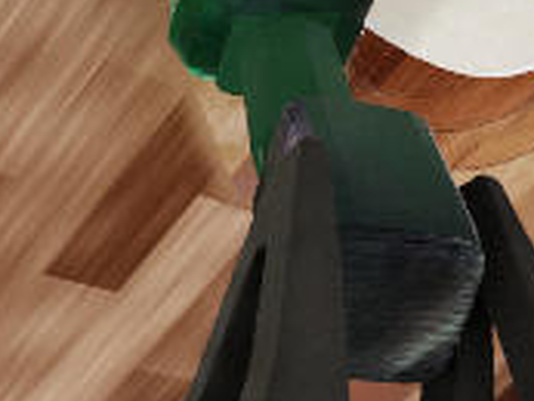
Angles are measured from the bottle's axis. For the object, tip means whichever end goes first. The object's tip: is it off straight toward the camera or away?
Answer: Away, by 13°.
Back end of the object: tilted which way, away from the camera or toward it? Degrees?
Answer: Toward the camera, 13°
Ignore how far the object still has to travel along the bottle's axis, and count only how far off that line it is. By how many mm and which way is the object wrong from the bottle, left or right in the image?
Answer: 5.4 mm right
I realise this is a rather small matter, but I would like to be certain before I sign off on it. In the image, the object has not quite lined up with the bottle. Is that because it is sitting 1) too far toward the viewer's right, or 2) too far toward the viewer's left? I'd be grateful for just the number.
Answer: 1
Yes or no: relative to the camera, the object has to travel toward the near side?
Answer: No
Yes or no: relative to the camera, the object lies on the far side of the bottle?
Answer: No
